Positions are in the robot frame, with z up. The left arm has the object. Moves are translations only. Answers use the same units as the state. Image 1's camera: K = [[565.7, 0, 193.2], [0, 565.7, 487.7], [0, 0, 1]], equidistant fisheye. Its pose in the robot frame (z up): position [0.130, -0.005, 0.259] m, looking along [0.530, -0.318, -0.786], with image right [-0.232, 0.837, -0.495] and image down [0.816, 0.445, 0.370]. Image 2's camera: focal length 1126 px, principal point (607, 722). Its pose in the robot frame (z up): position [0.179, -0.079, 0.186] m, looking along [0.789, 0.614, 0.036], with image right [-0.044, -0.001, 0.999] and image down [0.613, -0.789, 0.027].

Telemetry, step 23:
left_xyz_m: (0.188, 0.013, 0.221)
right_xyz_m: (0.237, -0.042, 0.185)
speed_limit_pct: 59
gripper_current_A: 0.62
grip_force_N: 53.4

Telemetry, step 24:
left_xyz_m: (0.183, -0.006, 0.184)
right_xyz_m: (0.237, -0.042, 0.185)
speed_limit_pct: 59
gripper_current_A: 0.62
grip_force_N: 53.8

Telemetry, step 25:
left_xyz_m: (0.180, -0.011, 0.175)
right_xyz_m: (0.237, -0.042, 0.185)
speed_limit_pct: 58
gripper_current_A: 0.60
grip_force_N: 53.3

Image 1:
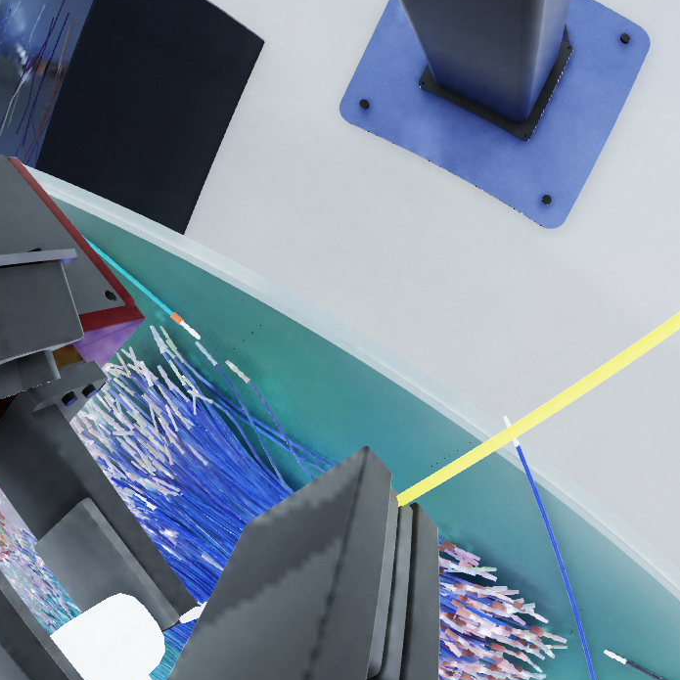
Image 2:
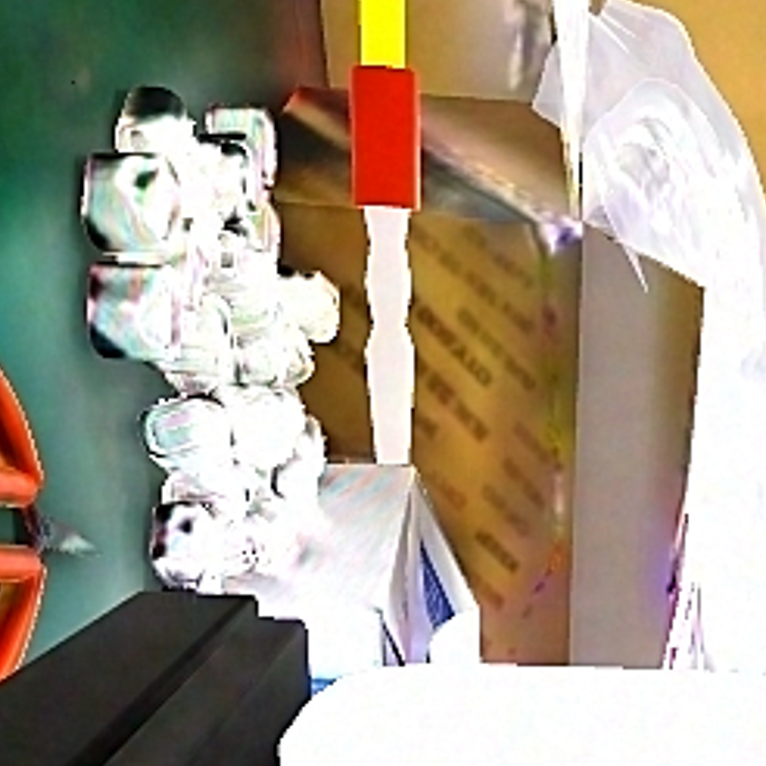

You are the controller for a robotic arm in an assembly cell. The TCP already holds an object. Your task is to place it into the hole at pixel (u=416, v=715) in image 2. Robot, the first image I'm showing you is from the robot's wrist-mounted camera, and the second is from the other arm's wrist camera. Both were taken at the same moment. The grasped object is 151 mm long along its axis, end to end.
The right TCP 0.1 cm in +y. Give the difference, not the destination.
(0.000, 0.001, 0.000)

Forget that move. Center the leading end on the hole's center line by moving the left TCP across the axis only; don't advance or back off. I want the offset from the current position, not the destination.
(-0.002, -0.003, 0.001)
